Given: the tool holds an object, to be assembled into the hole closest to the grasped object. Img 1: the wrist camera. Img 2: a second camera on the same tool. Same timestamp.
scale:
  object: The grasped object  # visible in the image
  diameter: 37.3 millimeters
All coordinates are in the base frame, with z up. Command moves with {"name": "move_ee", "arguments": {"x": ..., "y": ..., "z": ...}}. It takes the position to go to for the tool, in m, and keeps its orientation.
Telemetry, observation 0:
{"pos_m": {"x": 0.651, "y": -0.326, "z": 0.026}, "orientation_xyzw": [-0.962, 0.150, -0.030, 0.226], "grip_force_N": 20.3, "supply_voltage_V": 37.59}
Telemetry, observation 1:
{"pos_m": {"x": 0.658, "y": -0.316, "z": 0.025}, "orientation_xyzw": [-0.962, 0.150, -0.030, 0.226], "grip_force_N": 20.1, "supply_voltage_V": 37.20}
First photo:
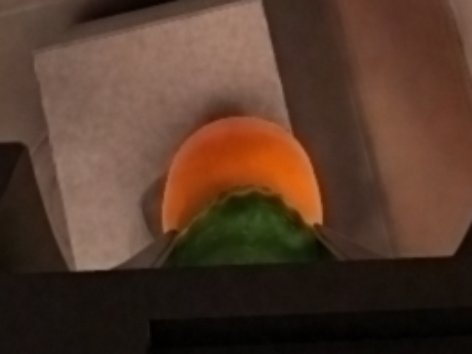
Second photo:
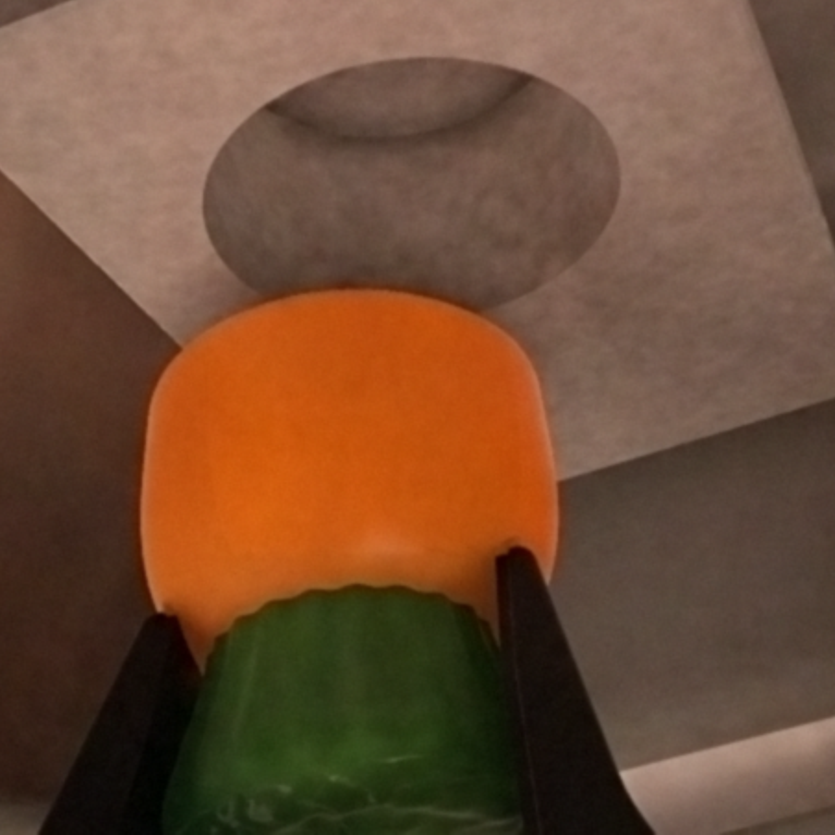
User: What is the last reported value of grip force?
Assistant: 20.1 N
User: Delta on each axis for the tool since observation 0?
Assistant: {"x": 0.007, "y": 0.010, "z": -0.001}
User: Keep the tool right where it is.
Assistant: {"name": "move_ee", "arguments": {"x": 0.658, "y": -0.316, "z": 0.025}}
